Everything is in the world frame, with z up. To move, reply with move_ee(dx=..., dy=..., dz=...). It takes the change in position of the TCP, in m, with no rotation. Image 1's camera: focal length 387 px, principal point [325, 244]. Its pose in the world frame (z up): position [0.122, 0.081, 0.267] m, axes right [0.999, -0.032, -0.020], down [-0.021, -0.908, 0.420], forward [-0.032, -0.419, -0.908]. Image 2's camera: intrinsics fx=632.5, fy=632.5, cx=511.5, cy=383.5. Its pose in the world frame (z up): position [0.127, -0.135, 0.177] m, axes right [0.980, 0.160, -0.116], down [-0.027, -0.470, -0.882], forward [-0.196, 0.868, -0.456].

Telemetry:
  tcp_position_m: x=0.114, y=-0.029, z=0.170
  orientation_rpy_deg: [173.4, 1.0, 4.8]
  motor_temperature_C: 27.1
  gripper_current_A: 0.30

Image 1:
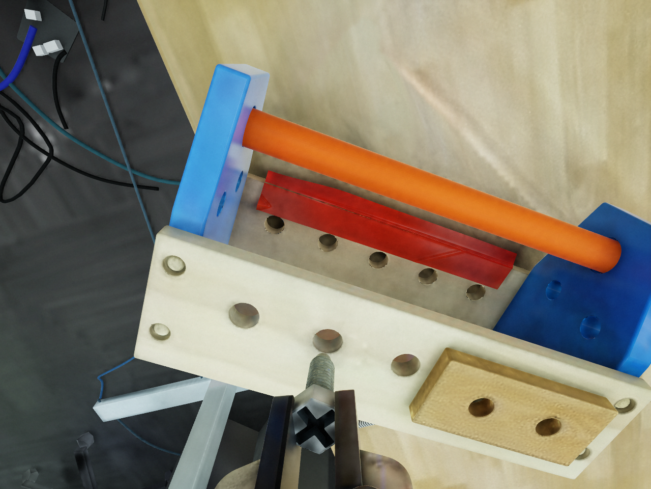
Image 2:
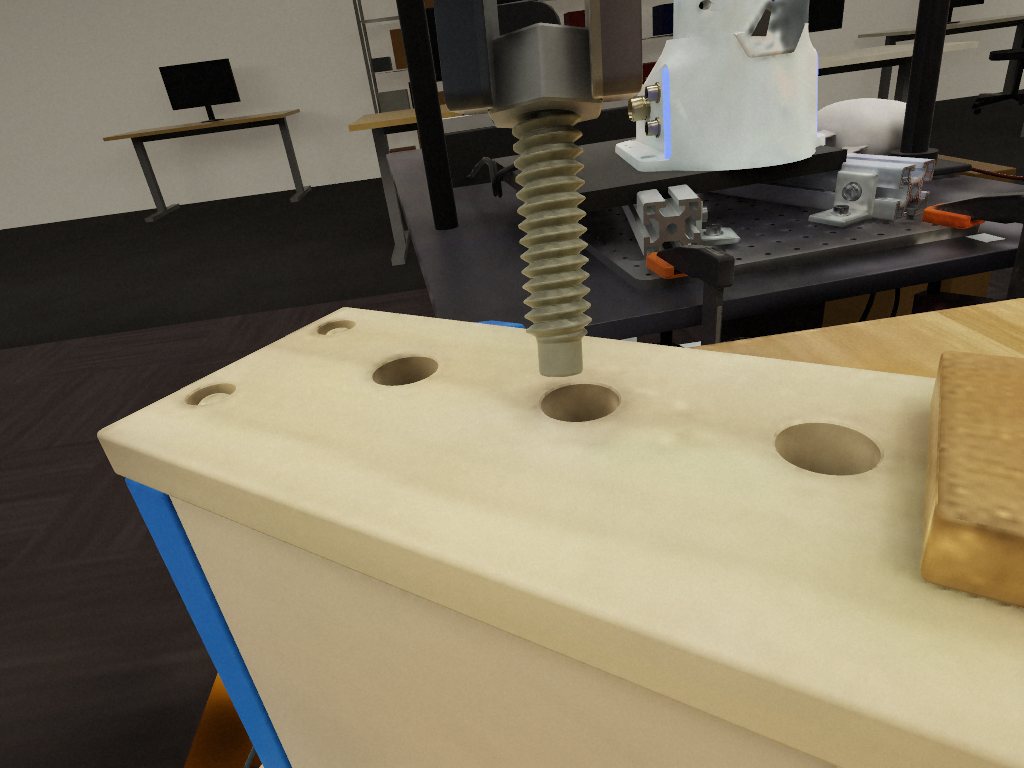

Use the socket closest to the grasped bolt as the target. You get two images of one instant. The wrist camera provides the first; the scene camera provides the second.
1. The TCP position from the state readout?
x=0.114, y=-0.029, z=0.170

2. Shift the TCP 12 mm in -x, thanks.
move_ee(dx=-0.012, dy=0.000, dz=0.000)
